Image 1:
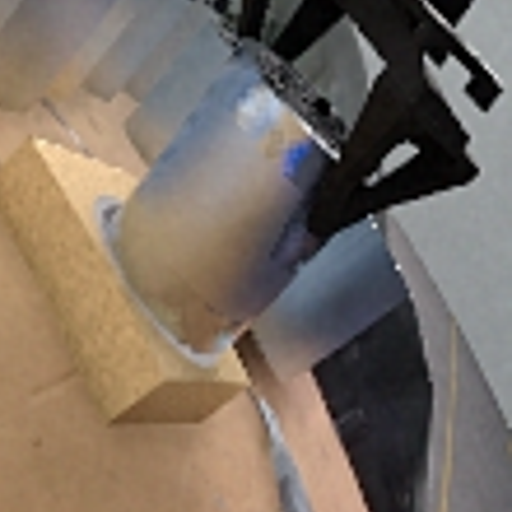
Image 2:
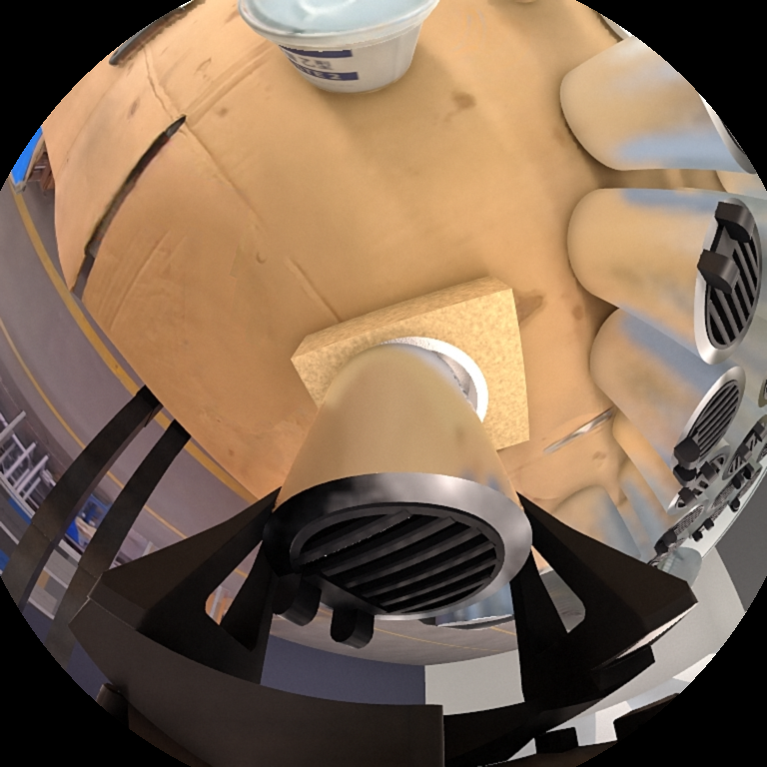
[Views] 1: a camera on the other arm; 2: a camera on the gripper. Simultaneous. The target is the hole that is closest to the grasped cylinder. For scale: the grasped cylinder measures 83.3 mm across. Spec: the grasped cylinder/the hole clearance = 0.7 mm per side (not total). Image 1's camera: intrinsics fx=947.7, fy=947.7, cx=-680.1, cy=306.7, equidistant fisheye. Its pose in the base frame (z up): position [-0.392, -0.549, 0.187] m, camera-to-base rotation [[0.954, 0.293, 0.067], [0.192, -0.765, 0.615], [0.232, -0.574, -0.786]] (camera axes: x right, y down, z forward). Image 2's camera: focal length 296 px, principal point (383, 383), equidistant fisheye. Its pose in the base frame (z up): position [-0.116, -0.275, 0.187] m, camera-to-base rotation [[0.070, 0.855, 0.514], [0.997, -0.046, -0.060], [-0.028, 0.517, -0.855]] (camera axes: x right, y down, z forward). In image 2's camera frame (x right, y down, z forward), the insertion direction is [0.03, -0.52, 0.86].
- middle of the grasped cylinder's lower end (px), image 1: (171, 280)
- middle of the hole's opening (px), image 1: (159, 277)
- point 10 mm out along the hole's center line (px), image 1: (174, 264)
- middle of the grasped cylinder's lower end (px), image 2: (396, 410)
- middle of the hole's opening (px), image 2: (412, 409)
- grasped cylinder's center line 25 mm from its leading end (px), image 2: (396, 432)
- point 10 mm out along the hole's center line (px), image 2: (412, 419)
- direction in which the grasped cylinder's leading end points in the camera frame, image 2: [0.03, -0.38, 0.92]
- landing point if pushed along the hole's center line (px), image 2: (395, 403)
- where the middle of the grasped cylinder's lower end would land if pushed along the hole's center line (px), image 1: (161, 290)
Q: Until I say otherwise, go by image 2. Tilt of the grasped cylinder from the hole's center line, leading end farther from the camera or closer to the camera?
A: farther
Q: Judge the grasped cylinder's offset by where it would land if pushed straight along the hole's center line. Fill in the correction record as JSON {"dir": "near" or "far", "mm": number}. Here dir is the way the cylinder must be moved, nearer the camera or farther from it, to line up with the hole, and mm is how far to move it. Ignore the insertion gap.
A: {"dir": "far", "mm": 5.5}
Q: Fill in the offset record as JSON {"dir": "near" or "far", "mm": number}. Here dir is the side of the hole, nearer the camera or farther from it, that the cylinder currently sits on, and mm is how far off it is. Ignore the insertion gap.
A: {"dir": "near", "mm": 5.5}
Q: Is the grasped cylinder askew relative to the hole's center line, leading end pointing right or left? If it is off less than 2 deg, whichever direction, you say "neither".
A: neither
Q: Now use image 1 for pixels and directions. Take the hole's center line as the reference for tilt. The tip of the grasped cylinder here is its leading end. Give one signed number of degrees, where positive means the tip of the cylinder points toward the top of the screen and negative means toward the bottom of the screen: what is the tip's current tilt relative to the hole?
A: -5.4
